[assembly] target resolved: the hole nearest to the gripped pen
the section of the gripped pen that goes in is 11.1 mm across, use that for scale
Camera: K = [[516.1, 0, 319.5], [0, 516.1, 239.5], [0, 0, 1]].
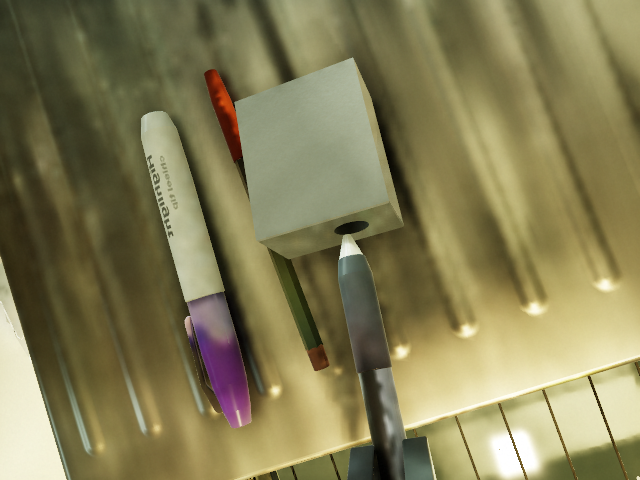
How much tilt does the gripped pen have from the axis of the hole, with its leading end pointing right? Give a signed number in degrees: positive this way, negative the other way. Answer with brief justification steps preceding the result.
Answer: Leading end at [346, 235]
50 mm back along its center line: [379, 391]
If it were straight, that would be at [380, 390]
The difference has a component of 1.6 px left
At about 3.36 px/mm, that's 1.6 / 3.36 = 0.5 mm
Its tail end leans asin(0.5 / 50) = 1° that way, so its leading end points right
=> 1

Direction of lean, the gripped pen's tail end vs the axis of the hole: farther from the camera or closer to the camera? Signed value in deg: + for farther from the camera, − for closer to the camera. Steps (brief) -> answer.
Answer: If it were straight, the gripped pen would be seen about 72° from end-on
It's seen about 73° from end-on
Its tail end leans 73 - 72 = 1° farther from the camera, so its leading end points closer to the camera
=> 1

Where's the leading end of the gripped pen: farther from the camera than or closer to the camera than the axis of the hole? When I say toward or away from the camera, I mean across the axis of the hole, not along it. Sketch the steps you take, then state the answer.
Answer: Leading end at [346, 235], hole at [351, 228]
Gap along the axis ≈ 3.9 mm
Pushed straight in, it lands at [344, 224]
Its miss has a component of 5.4 px closer to the camera
Scale that way ≈ 0.99 px/mm
Offset = 5.4 / 0.99 = 5.5 mm
=> Closer

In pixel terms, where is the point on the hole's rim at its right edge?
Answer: [369, 224]

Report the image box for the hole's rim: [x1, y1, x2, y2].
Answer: [334, 220, 368, 234]

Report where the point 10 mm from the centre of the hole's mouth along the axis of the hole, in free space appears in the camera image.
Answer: [357, 255]

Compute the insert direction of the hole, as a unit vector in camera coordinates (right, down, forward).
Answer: [-0.19, -0.93, 0.32]

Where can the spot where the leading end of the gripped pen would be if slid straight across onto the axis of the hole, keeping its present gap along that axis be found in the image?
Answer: [353, 238]
